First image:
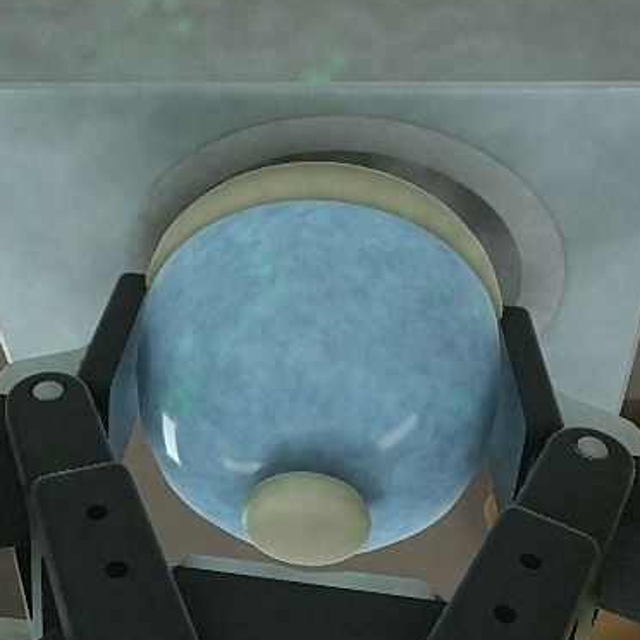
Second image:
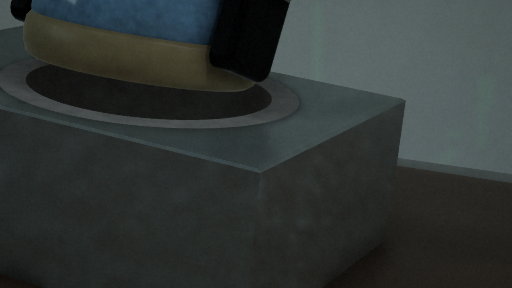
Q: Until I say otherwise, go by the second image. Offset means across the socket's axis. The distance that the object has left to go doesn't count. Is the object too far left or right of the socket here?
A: left
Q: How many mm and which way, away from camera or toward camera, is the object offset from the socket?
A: 2.3 mm away from the camera.
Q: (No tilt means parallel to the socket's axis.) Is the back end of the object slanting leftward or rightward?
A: It slants rightward.
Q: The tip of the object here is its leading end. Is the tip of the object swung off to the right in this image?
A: No.
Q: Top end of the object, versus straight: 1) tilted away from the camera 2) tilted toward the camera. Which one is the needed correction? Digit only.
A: 2
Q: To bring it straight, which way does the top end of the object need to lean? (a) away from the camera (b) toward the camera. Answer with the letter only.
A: b
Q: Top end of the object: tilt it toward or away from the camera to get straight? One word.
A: toward
